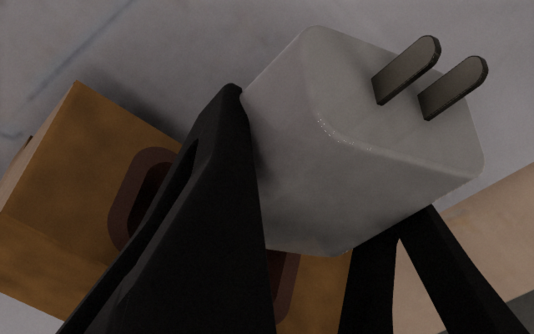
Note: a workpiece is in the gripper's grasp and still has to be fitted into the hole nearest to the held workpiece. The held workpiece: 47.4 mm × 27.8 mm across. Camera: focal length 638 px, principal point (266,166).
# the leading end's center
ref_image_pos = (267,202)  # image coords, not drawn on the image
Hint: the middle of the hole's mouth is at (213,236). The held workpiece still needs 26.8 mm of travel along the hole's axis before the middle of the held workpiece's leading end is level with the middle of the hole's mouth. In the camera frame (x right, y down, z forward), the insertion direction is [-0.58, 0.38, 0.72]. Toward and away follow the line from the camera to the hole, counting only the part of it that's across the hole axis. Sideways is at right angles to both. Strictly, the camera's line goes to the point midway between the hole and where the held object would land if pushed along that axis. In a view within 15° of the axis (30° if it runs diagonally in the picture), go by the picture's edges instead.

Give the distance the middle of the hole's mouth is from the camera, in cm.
18.3 cm

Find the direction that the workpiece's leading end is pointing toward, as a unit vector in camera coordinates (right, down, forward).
[-0.55, 0.46, 0.70]

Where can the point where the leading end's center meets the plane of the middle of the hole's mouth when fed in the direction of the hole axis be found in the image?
(212,234)

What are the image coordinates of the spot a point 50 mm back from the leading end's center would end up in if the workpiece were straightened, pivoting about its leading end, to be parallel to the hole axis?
(413,116)

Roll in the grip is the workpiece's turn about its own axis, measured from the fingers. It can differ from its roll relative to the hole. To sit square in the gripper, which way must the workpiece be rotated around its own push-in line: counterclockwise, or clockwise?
It must be rotated clockwise, by 13 degrees.

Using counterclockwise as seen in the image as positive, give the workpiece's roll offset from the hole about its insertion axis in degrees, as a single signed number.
20

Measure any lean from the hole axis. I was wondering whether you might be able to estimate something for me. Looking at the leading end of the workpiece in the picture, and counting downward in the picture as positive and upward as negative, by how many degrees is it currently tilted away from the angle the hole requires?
+5°

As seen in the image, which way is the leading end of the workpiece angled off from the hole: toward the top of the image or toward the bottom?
bottom
